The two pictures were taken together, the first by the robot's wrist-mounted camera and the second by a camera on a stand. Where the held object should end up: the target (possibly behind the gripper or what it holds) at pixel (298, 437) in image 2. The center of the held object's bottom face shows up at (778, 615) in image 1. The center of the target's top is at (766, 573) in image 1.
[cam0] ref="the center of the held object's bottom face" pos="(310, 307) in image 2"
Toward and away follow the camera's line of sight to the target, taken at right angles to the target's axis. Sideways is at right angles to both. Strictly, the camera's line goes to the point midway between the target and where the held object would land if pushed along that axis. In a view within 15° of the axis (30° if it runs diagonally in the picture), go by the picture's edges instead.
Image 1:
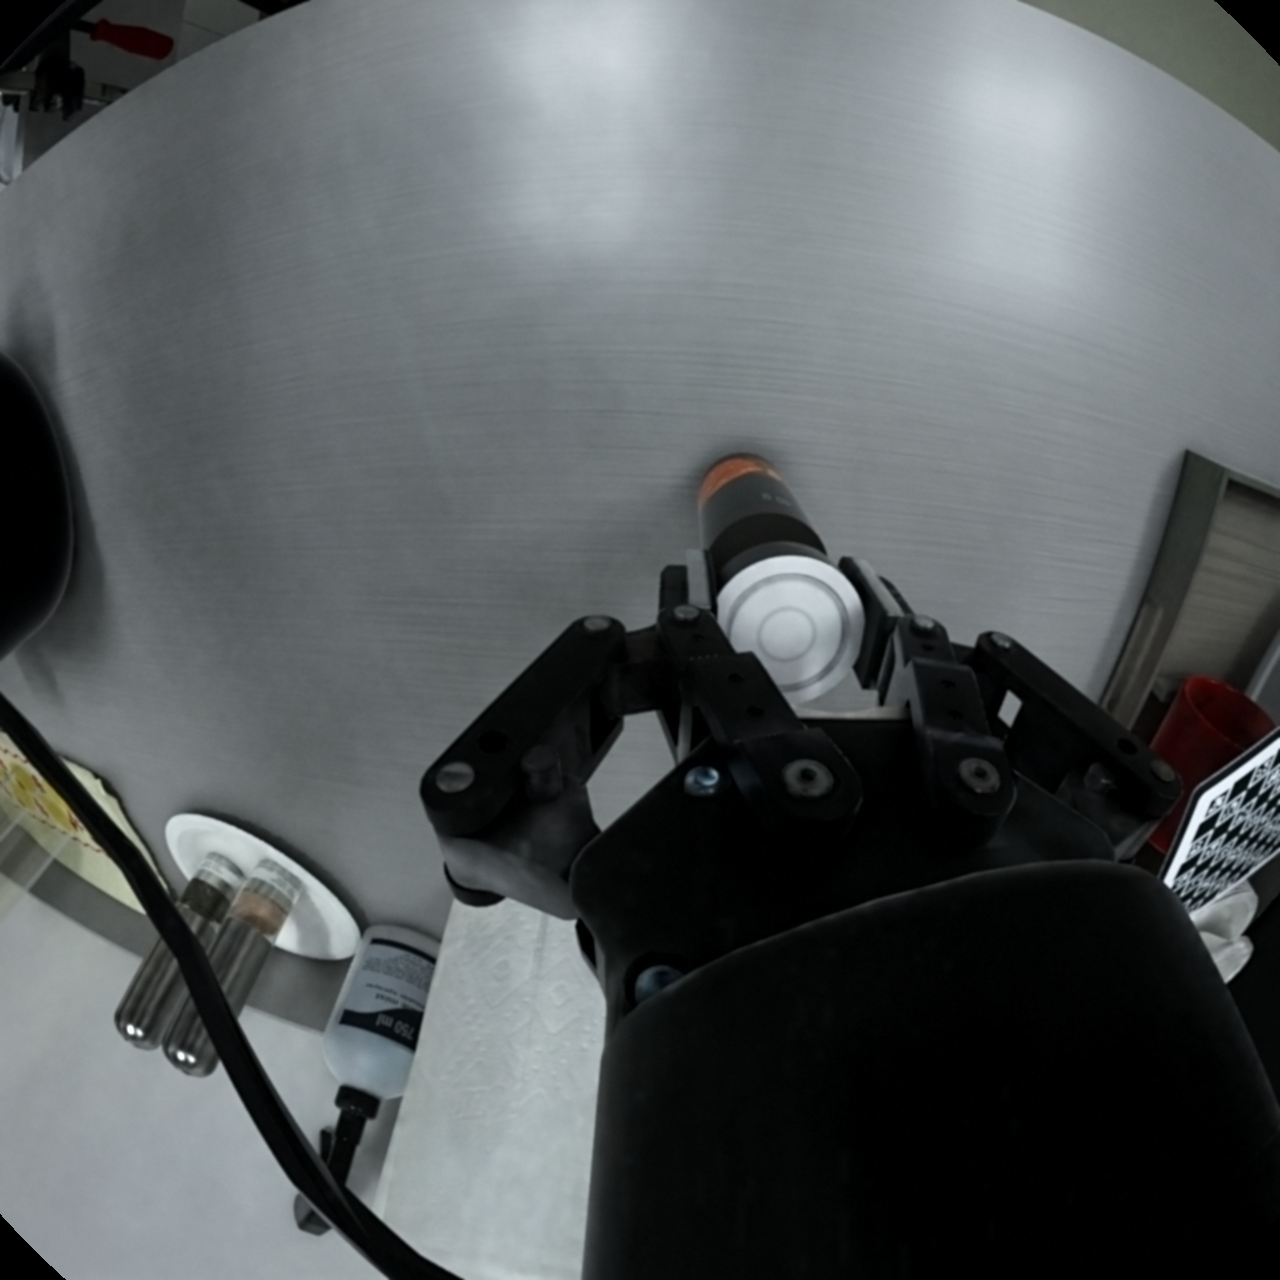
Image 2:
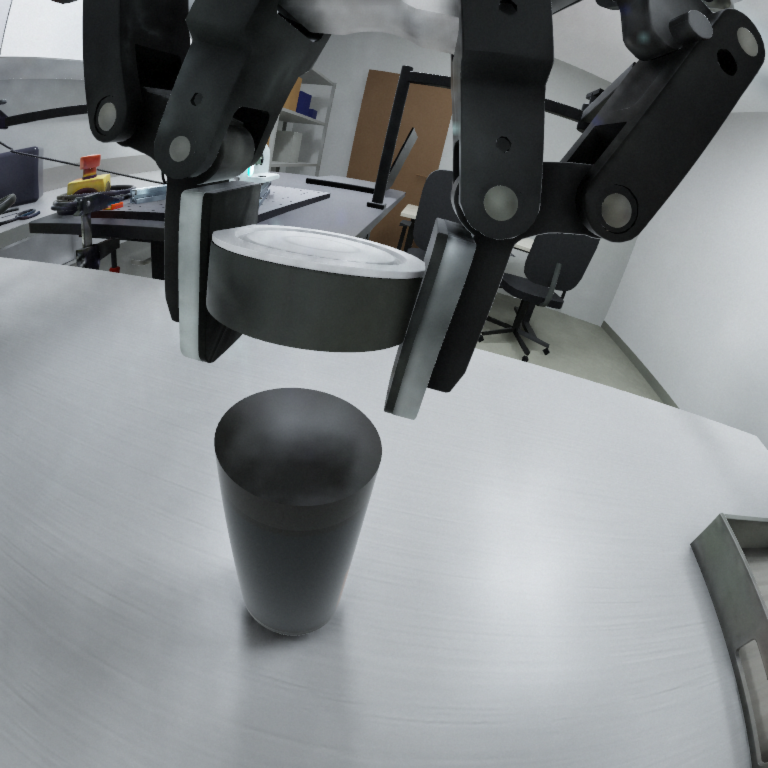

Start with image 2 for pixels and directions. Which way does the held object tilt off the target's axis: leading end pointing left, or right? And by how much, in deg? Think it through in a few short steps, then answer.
Leading end at (310, 307)
10 mm back along its center line: (318, 257)
If it were straight, that would be at (317, 258)
The difference has a component of 1.8 px right
At about 5.34 px/mm, that's 1.8 / 5.34 = 0.3 mm
Its rear end leans asin(0.3 / 10) = 2° that way, so its leading end points left
Answer: Left, 2°

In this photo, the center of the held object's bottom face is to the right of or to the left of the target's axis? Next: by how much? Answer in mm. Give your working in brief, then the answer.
Leading end at (310, 307), target at (298, 437)
Gap along the axis ≈ 32.1 mm
Pushed straight on, it lands at (297, 430)
Its miss has a component of 1.5 px left
Scale that way ≈ 4.14 px/mm
Offset = 1.5 / 4.14 = 0.4 mm
Answer: Left, 0.4 mm

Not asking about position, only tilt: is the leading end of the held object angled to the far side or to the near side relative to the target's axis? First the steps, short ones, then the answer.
If it were straight, the held object would be seen about 67° from end-on
It's seen about 72° from end-on
Its rear end leans 72 - 67 = 5° to the far side, so its leading end points to the near side
Answer: Near side

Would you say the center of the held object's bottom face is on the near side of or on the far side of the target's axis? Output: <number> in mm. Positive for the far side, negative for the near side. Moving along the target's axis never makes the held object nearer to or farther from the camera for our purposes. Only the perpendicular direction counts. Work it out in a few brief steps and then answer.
Image 2: leading end at (310, 307), target at (298, 437)
Image 1: leading end at (778, 615), target at (766, 573)
Let g be the gap along the axis, d the offset away from image 2's camera, and s the offset to the right in image 2
s ≈ -0.4 mm
In image 2 it looks 25.2 mm out along the axis: 0.73 g + 0.68 d = 25.2
In image 1 it looks 11.5 mm out along the axis: 0.43 g - 0.9 d + 0.11 s = 11.5
Solving: g = 32.2 mm, d = 2.5 mm
Answer: +2.5
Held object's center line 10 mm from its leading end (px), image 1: (785, 630)
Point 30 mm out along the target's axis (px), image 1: (780, 619)
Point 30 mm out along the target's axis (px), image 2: (310, 322)
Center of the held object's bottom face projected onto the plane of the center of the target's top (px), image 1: (764, 566)

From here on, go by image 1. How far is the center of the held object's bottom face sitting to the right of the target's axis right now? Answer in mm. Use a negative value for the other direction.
0.0
